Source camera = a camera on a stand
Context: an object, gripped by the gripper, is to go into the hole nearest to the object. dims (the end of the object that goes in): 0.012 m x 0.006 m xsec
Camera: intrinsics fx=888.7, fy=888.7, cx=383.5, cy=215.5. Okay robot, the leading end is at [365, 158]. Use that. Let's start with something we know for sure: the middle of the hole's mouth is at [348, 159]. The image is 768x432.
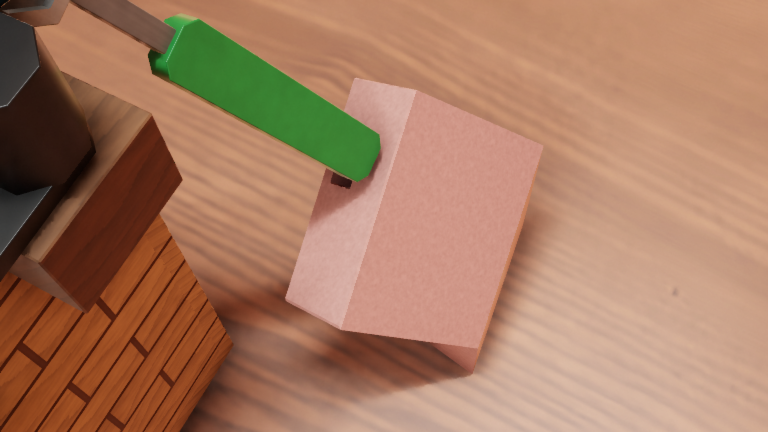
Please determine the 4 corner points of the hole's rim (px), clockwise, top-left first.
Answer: [346, 129], [366, 135], [349, 189], [330, 183]

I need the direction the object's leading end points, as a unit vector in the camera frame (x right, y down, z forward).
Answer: [0.55, 0.28, 0.79]

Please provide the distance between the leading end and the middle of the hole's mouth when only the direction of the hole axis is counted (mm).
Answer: 2

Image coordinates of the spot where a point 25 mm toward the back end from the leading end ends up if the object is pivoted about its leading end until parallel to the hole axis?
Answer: [282, 130]

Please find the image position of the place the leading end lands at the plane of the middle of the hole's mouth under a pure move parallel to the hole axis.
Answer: [373, 161]

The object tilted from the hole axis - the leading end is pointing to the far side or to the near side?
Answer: Far side

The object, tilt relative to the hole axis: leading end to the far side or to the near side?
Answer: Far side

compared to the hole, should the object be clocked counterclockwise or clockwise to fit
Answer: counterclockwise

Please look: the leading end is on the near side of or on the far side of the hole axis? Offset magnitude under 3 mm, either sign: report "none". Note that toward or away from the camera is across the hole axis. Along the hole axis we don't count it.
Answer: Near side

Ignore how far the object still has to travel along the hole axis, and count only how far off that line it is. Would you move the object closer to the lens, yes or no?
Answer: No

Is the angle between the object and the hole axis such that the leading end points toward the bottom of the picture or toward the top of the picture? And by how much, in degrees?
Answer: 8° down

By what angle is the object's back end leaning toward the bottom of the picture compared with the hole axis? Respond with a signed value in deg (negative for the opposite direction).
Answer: -8
